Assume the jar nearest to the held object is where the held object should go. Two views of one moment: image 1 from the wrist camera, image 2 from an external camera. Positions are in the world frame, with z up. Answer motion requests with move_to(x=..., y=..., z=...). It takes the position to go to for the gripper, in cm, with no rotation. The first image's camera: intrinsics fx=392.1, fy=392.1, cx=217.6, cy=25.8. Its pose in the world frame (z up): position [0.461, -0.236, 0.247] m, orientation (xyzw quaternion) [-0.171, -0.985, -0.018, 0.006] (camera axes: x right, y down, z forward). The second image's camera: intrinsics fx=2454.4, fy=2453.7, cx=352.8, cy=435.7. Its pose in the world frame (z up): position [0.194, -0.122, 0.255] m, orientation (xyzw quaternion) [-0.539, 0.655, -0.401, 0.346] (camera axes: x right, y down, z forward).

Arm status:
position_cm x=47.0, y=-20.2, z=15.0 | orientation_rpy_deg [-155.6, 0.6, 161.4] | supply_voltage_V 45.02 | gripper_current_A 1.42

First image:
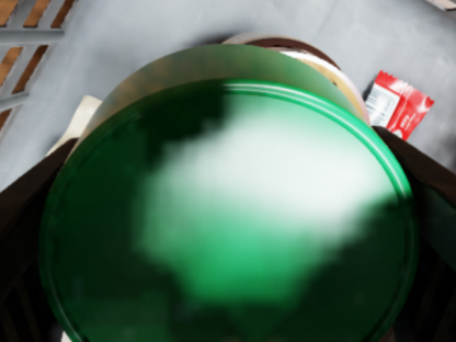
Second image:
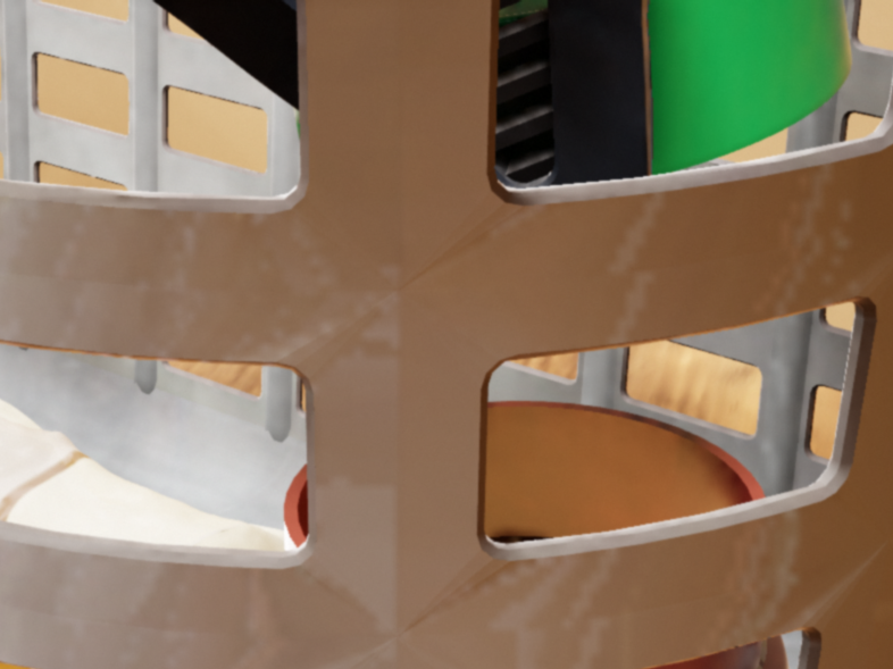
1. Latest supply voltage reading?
45.02 V
